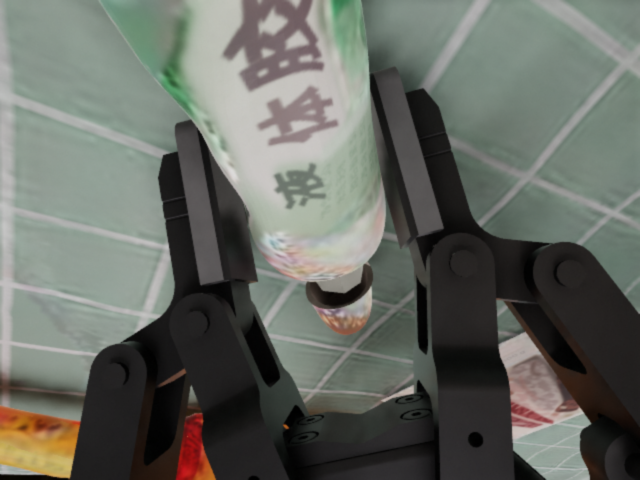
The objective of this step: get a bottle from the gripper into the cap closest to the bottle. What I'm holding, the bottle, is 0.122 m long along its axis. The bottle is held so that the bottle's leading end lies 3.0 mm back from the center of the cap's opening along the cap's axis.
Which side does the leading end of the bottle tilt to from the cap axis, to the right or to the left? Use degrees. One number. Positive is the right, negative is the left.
0
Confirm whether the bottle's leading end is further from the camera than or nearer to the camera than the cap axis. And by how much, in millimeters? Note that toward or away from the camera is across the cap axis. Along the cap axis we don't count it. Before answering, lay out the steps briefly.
Leading end at (339, 268), cap at (338, 281)
Gap along the axis ≈ 3.0 mm
Pushed straight in, it lands at (341, 273)
Its miss has a component of 5.6 px further from the camera
Scale that way ≈ 2.38 px/mm
Offset = 5.6 / 2.38 = 2.4 mm
Final answer: further, 2.4 mm
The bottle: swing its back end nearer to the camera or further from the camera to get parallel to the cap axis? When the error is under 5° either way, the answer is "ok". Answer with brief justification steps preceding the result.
Leading end at (339, 268)
50 mm back along its center line: (298, 158)
If it were straight, that would be at (290, 139)
The difference has a component of 18.8 px nearer to the camera
At about 2.33 px/mm, that's 18.8 / 2.33 = 8.1 mm
Its back end leans asin(8.1 / 50) = 9° that way, so its leading end points further from the camera
Final answer: further
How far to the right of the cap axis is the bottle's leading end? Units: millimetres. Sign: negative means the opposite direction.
1.8
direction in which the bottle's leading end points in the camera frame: [0.22, 0.55, 0.81]
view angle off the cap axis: 39°
